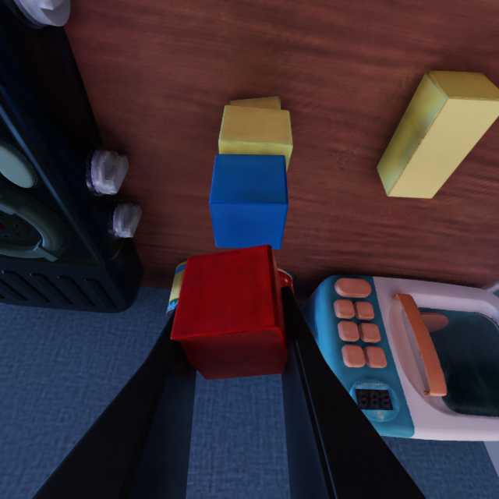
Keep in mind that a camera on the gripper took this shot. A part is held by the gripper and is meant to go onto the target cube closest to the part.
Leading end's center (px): (238, 277)
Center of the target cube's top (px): (248, 228)
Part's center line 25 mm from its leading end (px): (236, 343)
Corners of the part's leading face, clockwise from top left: (185, 256), (271, 242), (284, 296), (213, 305)
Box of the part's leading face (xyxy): [185, 242, 284, 305]
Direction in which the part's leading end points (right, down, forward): [0.00, -0.71, 0.71]
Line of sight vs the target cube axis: 51°
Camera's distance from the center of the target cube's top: 10.6 cm
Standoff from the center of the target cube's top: 20.7 mm
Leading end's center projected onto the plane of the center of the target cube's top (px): (241, 233)
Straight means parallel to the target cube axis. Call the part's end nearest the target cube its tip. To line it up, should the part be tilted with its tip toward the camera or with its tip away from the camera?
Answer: Tilt it 10° with its tip toward the camera.
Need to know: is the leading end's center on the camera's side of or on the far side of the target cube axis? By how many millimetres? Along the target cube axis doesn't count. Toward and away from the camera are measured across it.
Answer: Far side, 3.2 mm
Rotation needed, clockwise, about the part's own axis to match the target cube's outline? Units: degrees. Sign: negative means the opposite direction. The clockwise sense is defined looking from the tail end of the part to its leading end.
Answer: 13
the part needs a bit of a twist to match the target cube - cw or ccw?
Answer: cw
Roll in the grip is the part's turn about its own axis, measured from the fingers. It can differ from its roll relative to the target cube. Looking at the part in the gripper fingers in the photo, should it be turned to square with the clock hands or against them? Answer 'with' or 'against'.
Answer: with
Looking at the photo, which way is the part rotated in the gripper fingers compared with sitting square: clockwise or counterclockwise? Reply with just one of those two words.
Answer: counterclockwise
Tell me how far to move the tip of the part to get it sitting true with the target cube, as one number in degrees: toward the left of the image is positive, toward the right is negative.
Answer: -2°
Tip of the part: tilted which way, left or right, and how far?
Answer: 2° to the left
